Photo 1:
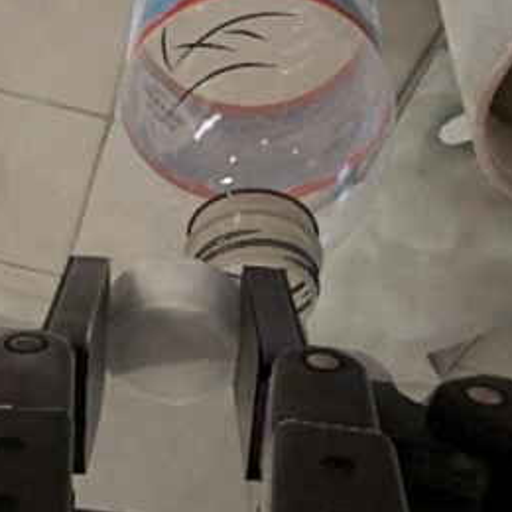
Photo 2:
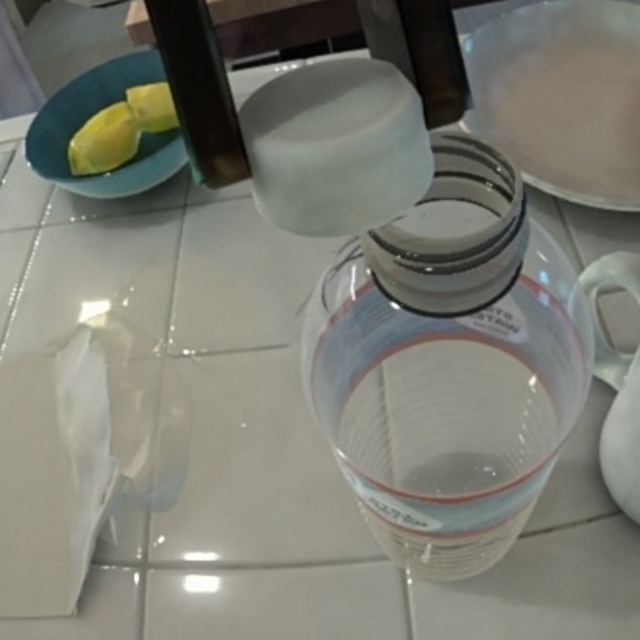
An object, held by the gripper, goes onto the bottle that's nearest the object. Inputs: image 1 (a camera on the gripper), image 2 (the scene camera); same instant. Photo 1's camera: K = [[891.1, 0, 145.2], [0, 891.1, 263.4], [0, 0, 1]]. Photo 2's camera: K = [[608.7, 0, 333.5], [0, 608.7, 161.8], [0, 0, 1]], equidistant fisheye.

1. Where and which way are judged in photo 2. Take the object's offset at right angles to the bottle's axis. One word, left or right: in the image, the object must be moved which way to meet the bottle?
right
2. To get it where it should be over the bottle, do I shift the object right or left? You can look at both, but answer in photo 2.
right
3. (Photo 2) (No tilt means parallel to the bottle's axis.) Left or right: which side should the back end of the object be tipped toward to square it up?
Right
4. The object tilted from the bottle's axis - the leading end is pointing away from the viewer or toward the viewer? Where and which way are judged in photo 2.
Toward
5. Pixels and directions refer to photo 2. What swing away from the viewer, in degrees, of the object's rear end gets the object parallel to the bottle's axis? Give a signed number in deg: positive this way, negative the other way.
-8
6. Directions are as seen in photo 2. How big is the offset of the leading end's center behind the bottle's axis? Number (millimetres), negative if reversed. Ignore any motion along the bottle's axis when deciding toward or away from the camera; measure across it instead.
-1.7
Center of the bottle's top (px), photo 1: [252, 301]
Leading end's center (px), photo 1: [176, 309]
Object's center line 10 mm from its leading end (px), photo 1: [173, 348]
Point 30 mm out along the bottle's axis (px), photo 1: [251, 440]
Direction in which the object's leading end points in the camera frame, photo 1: [0.08, -0.65, 0.76]
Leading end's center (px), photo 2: [343, 176]
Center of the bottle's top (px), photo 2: [442, 180]
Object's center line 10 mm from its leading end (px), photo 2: [329, 116]
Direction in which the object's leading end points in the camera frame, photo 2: [0.19, 0.81, 0.56]
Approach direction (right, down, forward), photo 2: [0.16, 0.73, 0.66]
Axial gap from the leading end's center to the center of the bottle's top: 4.9 mm
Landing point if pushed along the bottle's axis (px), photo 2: [348, 200]
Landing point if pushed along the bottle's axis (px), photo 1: [177, 288]
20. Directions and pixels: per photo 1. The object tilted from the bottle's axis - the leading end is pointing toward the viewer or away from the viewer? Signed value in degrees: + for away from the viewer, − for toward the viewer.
8
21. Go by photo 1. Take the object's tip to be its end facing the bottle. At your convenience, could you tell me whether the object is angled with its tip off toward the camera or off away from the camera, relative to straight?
Away
